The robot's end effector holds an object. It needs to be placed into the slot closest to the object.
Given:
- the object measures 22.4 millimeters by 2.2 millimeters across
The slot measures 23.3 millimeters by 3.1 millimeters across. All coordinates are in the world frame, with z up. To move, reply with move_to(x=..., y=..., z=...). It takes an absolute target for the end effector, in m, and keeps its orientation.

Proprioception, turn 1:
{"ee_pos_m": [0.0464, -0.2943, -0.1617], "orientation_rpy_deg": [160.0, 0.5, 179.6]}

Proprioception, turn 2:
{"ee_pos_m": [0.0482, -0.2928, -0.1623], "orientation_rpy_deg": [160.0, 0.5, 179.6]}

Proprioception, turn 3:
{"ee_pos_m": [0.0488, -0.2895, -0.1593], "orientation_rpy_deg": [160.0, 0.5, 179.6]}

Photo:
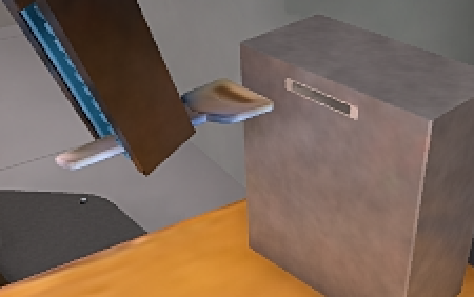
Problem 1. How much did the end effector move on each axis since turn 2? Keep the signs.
[0.0006, 0.0033, 0.0030]
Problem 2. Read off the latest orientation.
[160.0, 0.5, 179.6]
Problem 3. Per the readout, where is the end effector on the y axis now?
-0.2895
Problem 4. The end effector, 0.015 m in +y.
move_to(x=0.0488, y=-0.2745, z=-0.1593)
